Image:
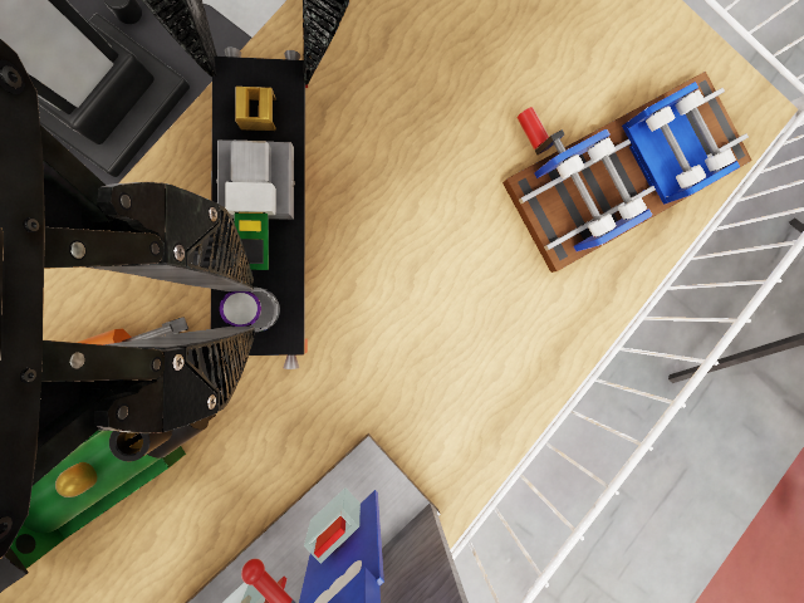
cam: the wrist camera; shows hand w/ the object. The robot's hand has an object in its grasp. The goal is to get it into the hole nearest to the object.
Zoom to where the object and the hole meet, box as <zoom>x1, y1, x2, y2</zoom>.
<zoom>170, 260, 300, 390</zoom>
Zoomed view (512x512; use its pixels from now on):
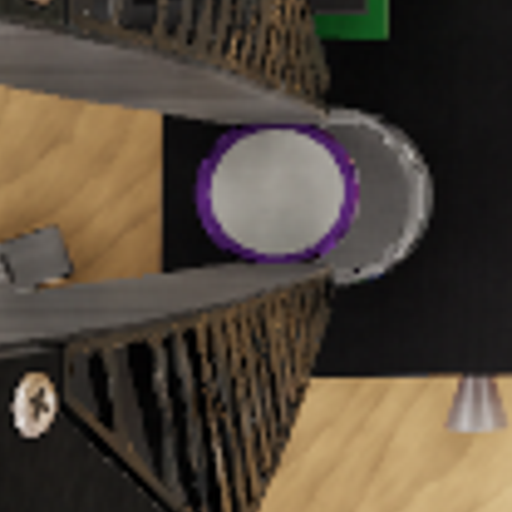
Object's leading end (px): [282, 193]
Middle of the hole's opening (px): [333, 197]
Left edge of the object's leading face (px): [204, 192]
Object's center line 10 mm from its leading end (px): [277, 192]
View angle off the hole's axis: 14.3°
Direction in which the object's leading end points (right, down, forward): [-0.30, 0.03, 0.95]
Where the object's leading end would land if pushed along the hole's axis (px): [309, 192]
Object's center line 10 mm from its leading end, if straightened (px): [258, 193]

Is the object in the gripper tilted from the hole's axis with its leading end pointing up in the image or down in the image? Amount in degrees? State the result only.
Down, 0.8°

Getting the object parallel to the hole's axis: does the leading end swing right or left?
Right

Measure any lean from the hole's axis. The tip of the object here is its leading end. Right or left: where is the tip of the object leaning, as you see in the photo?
left
